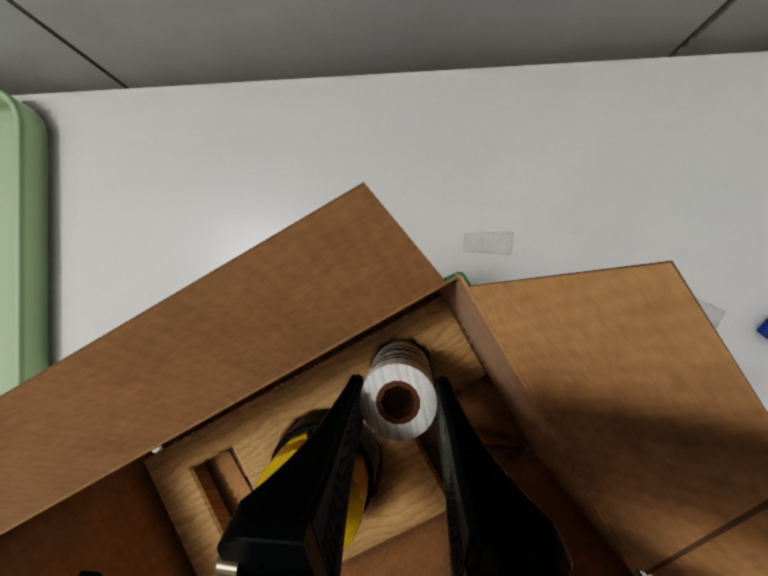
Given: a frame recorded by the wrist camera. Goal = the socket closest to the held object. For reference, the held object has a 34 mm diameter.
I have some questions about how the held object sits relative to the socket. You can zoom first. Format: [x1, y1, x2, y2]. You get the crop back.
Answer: [330, 330, 460, 460]
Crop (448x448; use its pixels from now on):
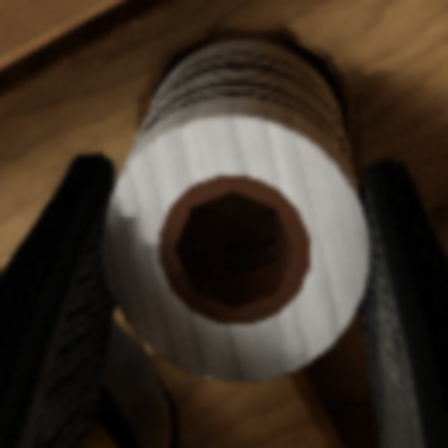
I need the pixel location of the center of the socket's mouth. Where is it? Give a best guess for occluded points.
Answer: (247, 134)
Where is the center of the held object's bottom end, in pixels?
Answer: (245, 137)
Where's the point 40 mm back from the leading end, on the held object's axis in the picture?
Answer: (236, 231)
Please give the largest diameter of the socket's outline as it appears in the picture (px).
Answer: 225 px
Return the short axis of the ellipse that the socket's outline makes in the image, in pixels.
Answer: 215 px
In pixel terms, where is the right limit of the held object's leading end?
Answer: (344, 140)
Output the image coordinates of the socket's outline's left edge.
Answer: (137, 131)
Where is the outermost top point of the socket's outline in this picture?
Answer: (247, 22)
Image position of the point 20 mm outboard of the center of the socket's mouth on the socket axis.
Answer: (244, 167)
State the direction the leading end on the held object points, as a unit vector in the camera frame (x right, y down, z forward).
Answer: [0.09, -0.02, 1.00]
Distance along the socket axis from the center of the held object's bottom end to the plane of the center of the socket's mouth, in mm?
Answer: Hard to tell from nearly end-on: about 0 to 10 mm. A side view would settle it.
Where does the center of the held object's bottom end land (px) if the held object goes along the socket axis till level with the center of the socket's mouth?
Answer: (245, 132)
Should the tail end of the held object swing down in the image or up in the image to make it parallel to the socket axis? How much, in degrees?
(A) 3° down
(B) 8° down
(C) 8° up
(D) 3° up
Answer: D
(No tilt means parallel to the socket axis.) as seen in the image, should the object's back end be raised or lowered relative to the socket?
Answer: it should be raised.
